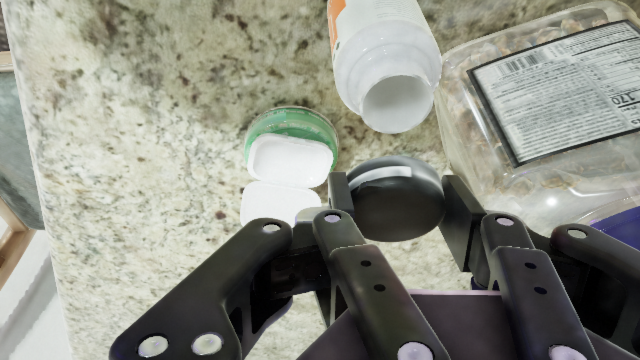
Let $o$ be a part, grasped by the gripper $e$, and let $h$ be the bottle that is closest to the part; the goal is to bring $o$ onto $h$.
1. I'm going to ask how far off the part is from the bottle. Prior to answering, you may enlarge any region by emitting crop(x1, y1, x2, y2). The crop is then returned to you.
crop(300, 20, 550, 270)
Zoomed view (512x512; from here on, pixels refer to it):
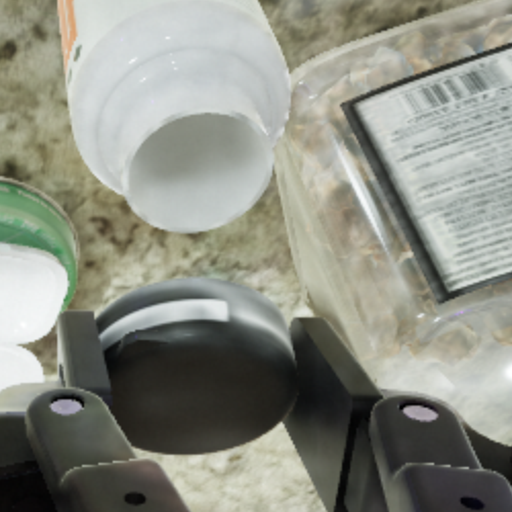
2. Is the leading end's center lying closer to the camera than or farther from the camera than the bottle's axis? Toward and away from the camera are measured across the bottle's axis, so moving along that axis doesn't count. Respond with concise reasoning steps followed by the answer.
Leading end at (185, 344), bottle at (197, 174)
Gap along the axis ≈ 31.3 mm
Pushed straight on, it lands at (163, 242)
Its miss has a component of 58.0 px farther from the camera
Scale that way ≈ 3.57 px/mm
Offset = 58.0 / 3.57 = 16.2 mm
So: farther
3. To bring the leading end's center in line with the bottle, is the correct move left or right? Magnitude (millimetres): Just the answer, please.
10.4 mm right
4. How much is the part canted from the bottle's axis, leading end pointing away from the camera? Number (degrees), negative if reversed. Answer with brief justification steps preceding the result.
If it were straight, the part would be seen about 48° from end-on
It's seen about 52° from end-on
Its back end leans 52 - 48 = 4° farther from the camera, so its leading end points closer to the camera
So: -4
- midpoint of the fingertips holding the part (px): (183, 360)
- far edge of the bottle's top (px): (209, 230)
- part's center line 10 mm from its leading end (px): (189, 385)
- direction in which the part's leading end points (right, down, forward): [0.03, -0.77, 0.64]
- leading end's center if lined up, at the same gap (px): (225, 274)
